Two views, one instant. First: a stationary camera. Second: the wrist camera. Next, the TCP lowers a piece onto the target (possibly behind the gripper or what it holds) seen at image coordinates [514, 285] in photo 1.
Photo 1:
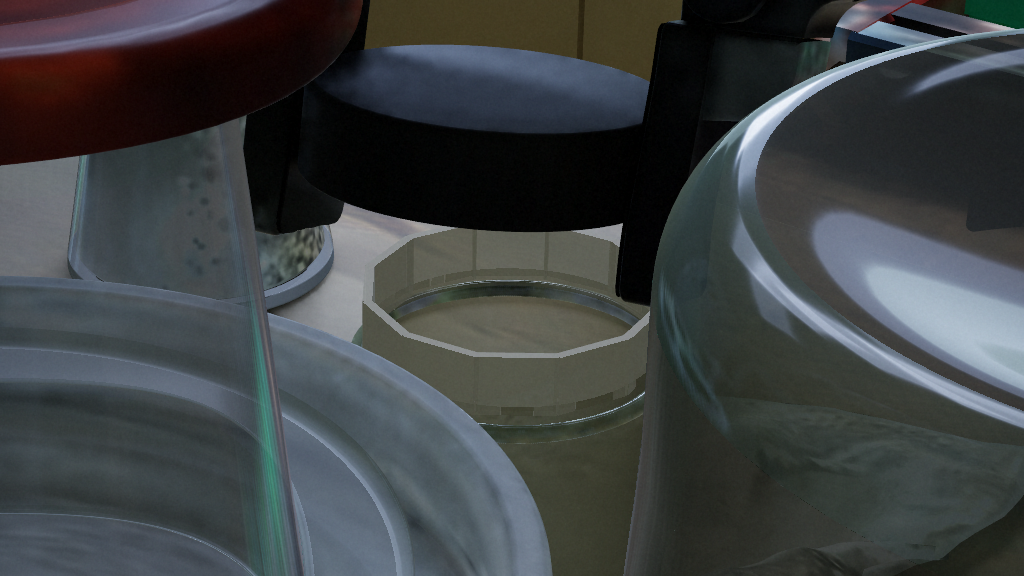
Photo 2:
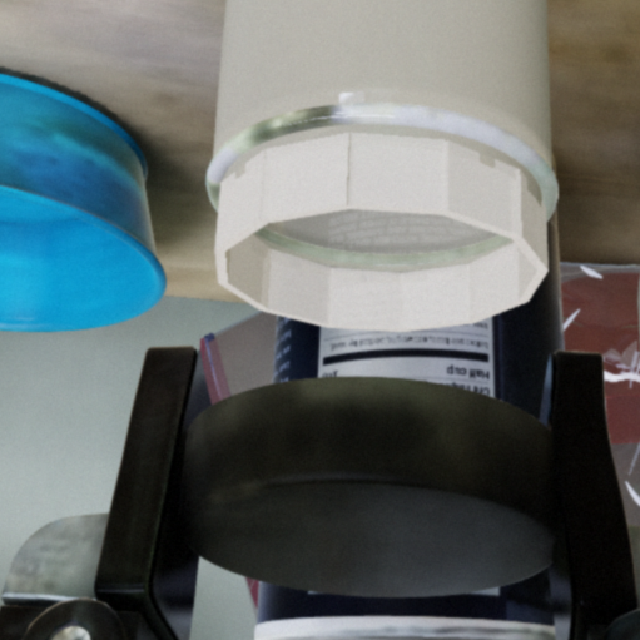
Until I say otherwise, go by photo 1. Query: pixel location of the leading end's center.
x=482, y=179

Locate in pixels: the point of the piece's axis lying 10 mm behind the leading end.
x=489, y=108

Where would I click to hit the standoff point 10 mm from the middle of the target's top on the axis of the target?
x=516, y=223

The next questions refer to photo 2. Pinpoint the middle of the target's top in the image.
x=378, y=277

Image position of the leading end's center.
x=372, y=453

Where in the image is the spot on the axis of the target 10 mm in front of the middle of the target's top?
x=377, y=347

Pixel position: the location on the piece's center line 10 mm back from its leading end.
x=370, y=524

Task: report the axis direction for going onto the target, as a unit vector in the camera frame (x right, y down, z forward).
[0.03, -0.93, 0.38]

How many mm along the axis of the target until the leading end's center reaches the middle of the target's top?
21.5 mm

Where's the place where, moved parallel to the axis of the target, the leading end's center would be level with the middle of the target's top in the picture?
x=376, y=306

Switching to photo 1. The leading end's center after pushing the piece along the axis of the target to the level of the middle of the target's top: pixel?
x=479, y=317

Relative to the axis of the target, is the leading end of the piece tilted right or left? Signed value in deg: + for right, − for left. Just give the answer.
-4

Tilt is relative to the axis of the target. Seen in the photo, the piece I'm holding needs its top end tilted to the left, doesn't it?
Yes

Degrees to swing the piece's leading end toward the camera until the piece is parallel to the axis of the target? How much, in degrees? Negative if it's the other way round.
-8

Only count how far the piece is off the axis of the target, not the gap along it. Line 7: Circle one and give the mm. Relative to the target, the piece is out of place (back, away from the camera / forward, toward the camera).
Forward, toward the camera, 10.4 mm

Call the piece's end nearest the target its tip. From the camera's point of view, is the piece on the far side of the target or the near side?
The near side

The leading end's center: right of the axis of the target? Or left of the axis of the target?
left

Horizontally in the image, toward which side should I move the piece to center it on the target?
The right.

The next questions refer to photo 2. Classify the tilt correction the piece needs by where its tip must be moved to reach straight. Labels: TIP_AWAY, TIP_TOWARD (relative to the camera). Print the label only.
TIP_TOWARD

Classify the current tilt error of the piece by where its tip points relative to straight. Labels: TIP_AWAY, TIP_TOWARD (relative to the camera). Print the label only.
TIP_AWAY
